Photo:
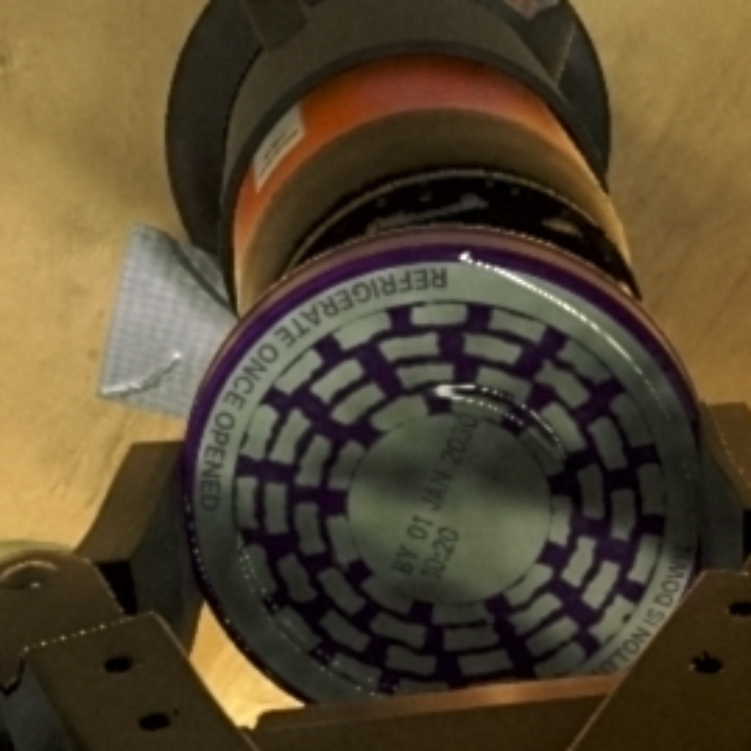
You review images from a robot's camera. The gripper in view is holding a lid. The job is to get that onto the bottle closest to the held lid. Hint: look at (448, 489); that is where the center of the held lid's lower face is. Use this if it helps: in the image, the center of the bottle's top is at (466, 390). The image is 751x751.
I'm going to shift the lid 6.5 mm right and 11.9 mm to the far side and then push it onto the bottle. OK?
Not yet. Swing the lid's rear end 4.4° right and 9.8° to the far side, pivoting on its leading end. Then make that move, and push it straight on.
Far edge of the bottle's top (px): (511, 543)
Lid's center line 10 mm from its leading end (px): (449, 518)
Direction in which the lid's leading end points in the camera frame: [-0.04, -0.40, 0.92]
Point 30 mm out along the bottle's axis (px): (496, 480)
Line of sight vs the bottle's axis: 26.6°
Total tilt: 10.7°
